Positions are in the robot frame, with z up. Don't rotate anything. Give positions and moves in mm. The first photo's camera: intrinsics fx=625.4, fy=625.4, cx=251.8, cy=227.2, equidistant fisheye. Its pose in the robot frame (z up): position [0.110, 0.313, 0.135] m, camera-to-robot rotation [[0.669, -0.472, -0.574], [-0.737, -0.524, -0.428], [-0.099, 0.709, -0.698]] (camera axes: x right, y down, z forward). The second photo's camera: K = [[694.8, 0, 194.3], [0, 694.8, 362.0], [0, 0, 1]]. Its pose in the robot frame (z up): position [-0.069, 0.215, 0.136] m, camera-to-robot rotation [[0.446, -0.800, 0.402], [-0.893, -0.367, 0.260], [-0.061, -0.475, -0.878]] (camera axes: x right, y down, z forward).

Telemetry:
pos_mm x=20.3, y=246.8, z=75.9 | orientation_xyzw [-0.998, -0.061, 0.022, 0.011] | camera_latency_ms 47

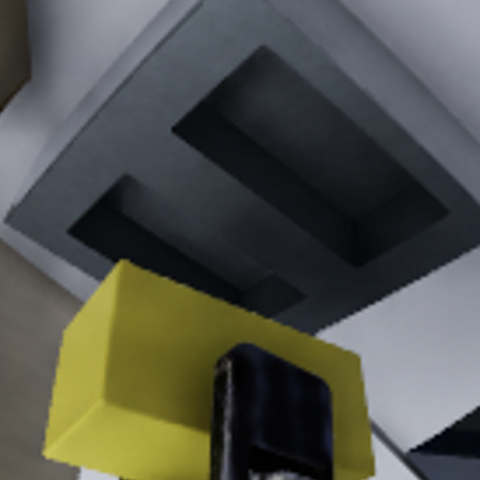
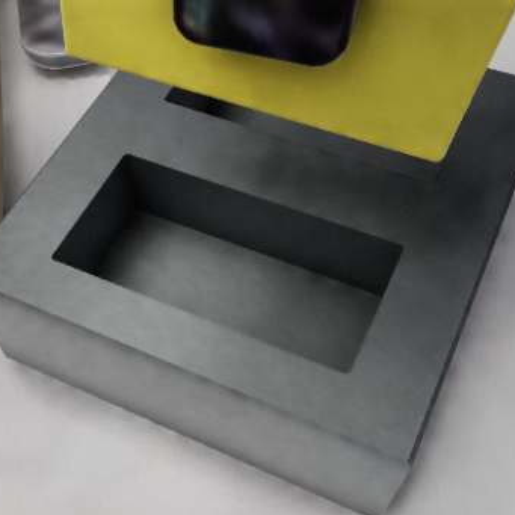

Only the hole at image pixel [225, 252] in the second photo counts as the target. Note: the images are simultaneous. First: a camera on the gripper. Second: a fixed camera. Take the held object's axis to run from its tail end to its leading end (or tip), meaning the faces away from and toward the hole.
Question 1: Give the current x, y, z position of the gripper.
x=20.3, y=246.8, z=75.9
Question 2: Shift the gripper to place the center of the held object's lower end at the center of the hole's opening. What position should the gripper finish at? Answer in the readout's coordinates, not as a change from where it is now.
x=3.5, y=247.8, z=44.7
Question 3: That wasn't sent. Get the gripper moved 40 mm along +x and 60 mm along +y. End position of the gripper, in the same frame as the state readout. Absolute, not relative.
x=60.3, y=306.8, z=75.9
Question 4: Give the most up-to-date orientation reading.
[-0.998, -0.061, 0.022, 0.011]
